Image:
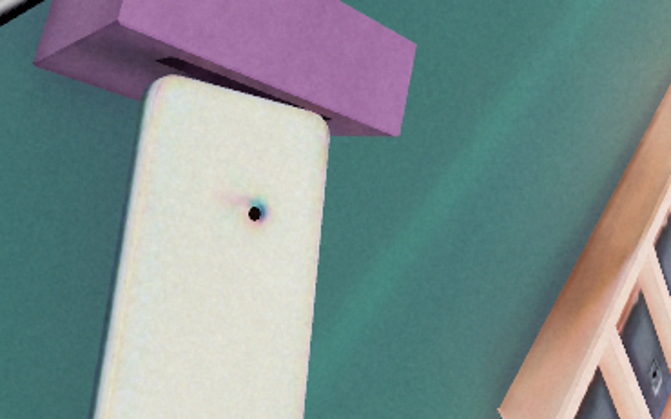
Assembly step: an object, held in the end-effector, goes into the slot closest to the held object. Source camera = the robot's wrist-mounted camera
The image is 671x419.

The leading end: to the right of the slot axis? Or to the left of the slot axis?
Left
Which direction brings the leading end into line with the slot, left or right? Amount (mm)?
1.1 mm right
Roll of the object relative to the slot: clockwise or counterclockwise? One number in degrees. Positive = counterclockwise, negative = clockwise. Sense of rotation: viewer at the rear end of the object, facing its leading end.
4
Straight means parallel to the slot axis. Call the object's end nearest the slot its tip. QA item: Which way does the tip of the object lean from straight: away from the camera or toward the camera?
The tip leans 2° away from the camera.
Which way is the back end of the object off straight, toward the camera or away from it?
Toward the camera, by 2°.
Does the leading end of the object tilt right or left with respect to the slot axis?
Left
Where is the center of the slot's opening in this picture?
(251, 92)
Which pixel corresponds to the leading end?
(245, 96)
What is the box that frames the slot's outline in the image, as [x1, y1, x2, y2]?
[154, 55, 335, 120]
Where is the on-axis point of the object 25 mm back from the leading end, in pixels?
(232, 198)
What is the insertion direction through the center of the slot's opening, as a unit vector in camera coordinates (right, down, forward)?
[0.23, -0.96, 0.15]
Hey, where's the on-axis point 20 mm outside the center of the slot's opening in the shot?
(233, 167)
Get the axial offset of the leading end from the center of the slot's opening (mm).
2.9
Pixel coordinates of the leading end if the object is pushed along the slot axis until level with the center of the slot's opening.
(248, 84)
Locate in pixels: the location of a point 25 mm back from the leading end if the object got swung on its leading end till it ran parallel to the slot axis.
(221, 197)
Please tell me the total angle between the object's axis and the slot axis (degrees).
6
